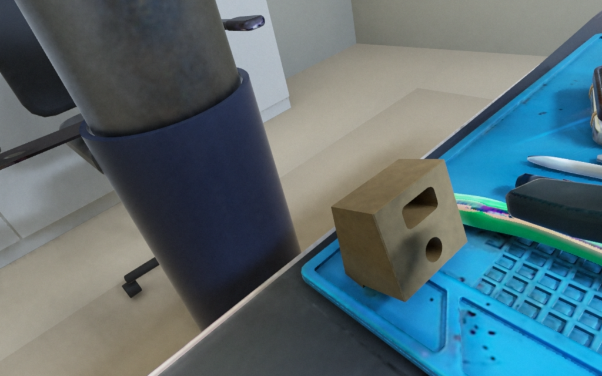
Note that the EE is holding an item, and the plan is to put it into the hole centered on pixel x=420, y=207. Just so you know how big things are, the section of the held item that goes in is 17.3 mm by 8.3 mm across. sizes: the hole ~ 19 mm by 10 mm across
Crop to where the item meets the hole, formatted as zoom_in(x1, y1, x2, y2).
zoom_in(322, 50, 602, 330)
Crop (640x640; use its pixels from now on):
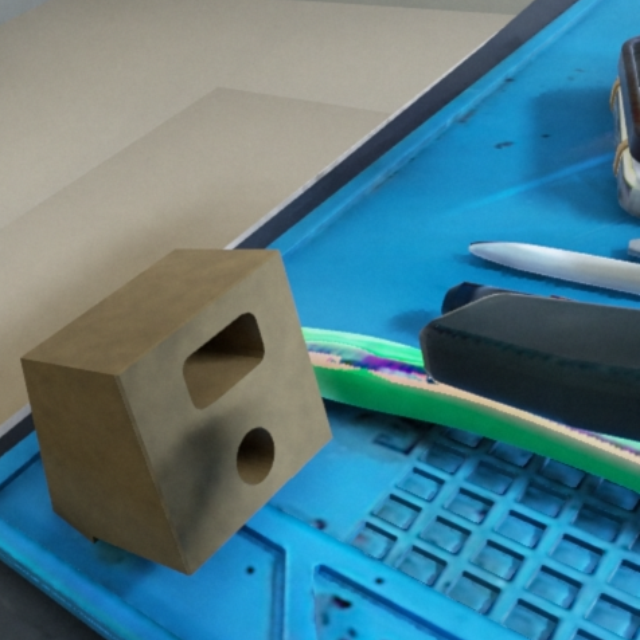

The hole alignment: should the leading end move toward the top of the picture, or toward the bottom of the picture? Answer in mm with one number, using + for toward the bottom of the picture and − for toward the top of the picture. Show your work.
Leading end at (441,338), hole at (225,360)
Gap along the axis ≈ 33.3 mm
Pushed straight in, it lands at (232,319)
Its miss has a component of 41.2 px toward the top of the picture
Scale that way ≈ 6.17 px/mm
Offset = 41.2 / 6.17 = 6.7 mm
So: 6.7

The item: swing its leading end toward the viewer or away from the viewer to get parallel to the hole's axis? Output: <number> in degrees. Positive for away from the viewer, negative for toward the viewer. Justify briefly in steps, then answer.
If it were straight, the item would be seen about 62° from end-on
It's seen about 56° from end-on
Its tail end leans 62 - 56 = 6° toward the viewer, so its leading end points away from the viewer
So: -6

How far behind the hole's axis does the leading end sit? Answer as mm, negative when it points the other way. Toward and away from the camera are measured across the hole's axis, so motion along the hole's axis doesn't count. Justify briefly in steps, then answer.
Leading end at (441,338), hole at (225,360)
Gap along the axis ≈ 33.3 mm
Pushed straight in, it lands at (232,319)
Its miss has a component of 2.3 px away from the viewer
Scale that way ≈ 4.1 px/mm
Offset = 2.3 / 4.1 = 0.6 mm
So: 0.6

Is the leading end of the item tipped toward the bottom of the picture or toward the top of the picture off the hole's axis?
Up

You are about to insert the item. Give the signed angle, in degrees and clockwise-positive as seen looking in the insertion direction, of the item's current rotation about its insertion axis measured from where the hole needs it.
+5°

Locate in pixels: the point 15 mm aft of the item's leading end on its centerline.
(564,359)

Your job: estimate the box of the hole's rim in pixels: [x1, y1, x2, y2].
[183, 312, 264, 409]

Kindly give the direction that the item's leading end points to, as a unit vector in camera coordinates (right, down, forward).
[-0.44, -0.14, 0.89]

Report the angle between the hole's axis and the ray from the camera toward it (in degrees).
51 degrees

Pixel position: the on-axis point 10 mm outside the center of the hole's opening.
(278,367)
